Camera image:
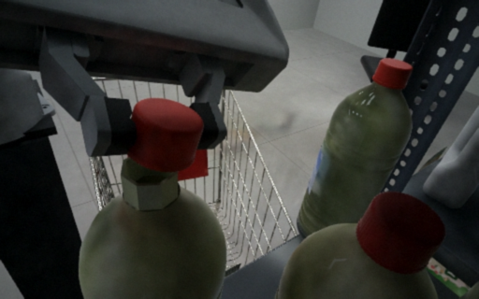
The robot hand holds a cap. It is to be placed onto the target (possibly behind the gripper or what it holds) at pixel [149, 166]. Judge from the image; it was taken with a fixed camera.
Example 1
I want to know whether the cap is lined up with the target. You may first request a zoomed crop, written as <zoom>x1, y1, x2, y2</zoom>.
<zoom>80, 70, 230, 220</zoom>
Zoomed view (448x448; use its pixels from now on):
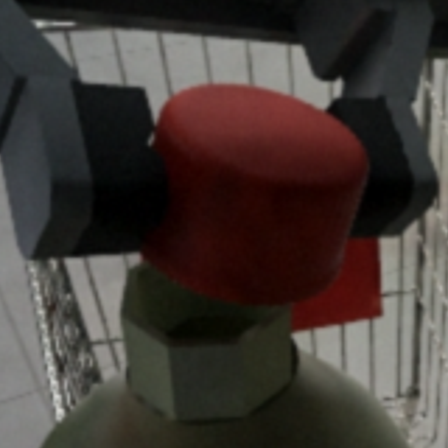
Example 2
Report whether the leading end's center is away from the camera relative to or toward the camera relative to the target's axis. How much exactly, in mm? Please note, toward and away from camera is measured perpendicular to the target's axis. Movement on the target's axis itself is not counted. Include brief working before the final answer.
Leading end at [239, 240], target at [207, 289]
Gap along the axis ≈ 5.6 mm
Pushed straight on, it lands at [240, 269]
Its miss has a component of 17.5 px away from the camera
Scale that way ≈ 4.29 px/mm
Offset = 17.5 / 4.29 = 4.1 mm
Answer: Away, 4.1 mm
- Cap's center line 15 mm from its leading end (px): [263, 154]
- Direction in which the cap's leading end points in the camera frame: [-0.36, 0.80, 0.48]
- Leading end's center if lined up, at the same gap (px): [205, 259]
